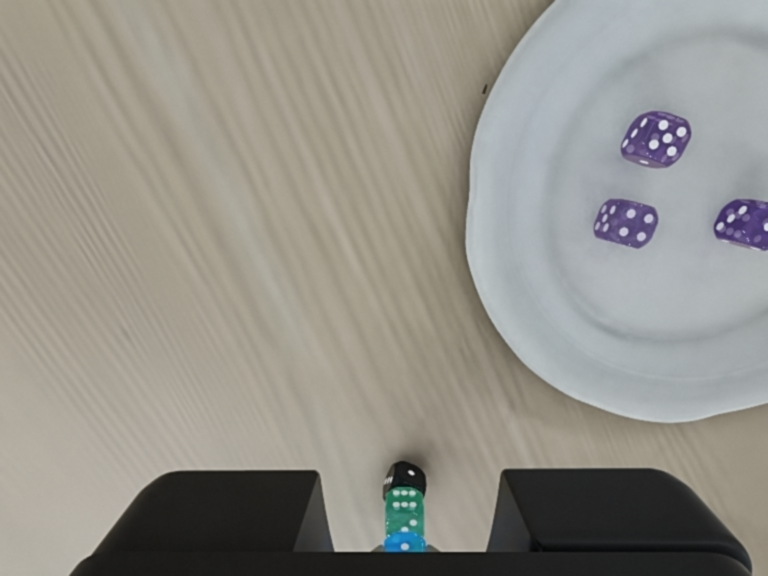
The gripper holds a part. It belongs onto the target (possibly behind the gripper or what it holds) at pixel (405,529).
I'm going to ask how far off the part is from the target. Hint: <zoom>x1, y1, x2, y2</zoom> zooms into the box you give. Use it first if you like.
<zoom>350, 476, 450, 576</zoom>
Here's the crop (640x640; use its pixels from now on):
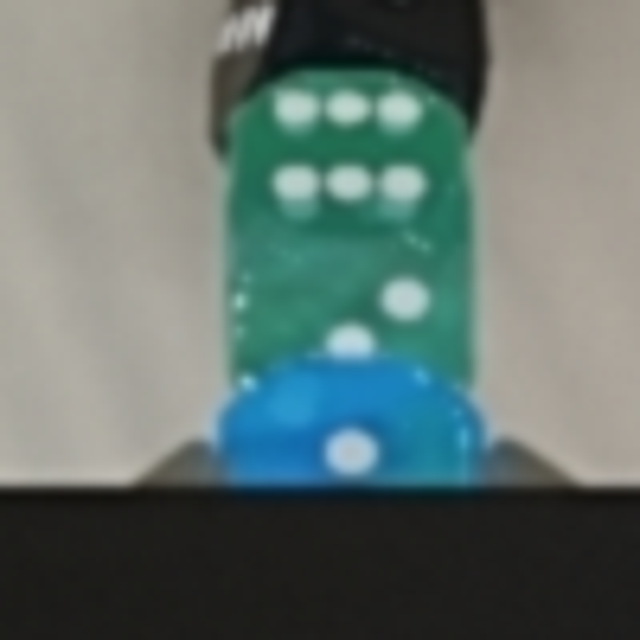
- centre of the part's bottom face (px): x=350, y=453
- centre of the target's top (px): x=352, y=344
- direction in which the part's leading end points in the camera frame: [0.03, -0.22, 0.97]
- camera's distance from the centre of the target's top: 17.1 cm
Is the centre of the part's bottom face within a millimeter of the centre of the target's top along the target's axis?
no
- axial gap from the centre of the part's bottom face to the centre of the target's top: 5.4 mm
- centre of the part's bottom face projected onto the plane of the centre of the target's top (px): x=348, y=371
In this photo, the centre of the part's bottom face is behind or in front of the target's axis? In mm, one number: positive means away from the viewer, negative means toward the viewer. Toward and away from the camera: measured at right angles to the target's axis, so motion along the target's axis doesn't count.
1.8
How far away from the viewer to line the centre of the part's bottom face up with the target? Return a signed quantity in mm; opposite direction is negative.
-1.8
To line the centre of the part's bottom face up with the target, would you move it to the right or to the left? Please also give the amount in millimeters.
right, 0.3 mm
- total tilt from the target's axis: 0°
